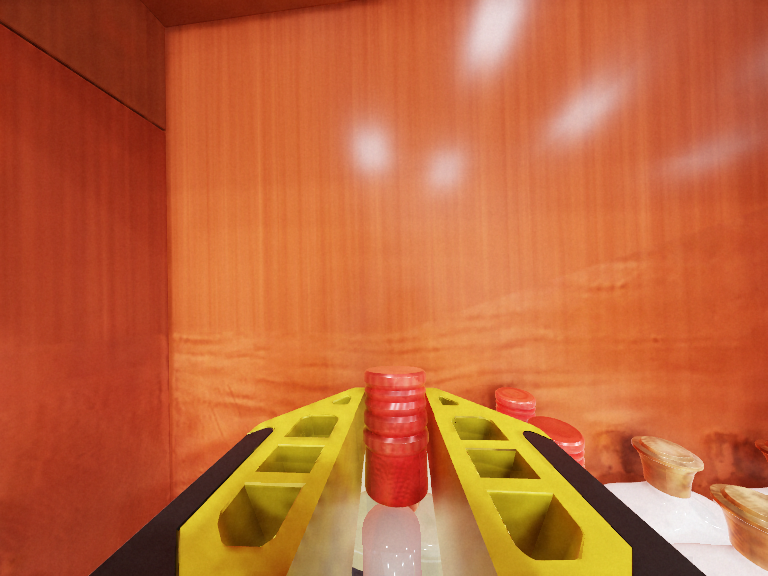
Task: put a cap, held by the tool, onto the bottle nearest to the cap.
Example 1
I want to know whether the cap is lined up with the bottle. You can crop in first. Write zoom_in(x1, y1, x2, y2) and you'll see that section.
zoom_in(240, 266, 550, 576)
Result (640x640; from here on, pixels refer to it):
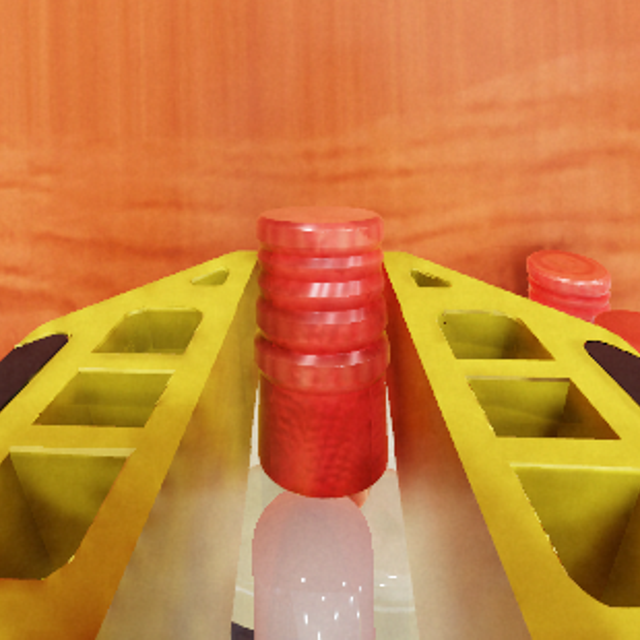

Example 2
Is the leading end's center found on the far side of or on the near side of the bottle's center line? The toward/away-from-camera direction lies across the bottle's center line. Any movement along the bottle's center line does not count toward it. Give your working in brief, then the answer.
Leading end at (322, 453), bottle at (312, 539)
Gap along the axis ≈ 10.9 mm
Pushed straight on, it lands at (324, 522)
Its miss has a component of 17.3 px to the far side
Scale that way ≈ 6.65 px/mm
Offset = 17.3 / 6.65 = 2.6 mm
Answer: far side

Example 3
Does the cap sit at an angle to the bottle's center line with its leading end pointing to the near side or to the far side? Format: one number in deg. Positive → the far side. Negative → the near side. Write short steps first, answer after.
Leading end at (322, 453)
30 mm back along its center line: (320, 252)
If it were straight, that would be at (318, 265)
The difference has a component of 16.3 px to the far side
At about 2.72 px/mm, that's 16.3 / 2.72 = 6.0 mm
Its back end leans asin(6.0 / 30) = 12° that way, so its leading end points to the near side
Answer: -12

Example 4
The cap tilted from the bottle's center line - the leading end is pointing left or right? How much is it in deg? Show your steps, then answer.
Leading end at (322, 453)
30 mm back along its center line: (320, 252)
If it were straight, that would be at (318, 265)
The difference has a component of 2.7 px right
At about 5.98 px/mm, that's 2.7 / 5.98 = 0.5 mm
Its back end leans asin(0.5 / 30) = 1° that way, so its leading end points left
Answer: left, 1 degree

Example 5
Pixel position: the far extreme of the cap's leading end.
(321, 416)

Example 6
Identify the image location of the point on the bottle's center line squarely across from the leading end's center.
(310, 468)

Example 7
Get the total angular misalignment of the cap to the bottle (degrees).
12 degrees

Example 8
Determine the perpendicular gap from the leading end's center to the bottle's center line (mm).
3.3 mm
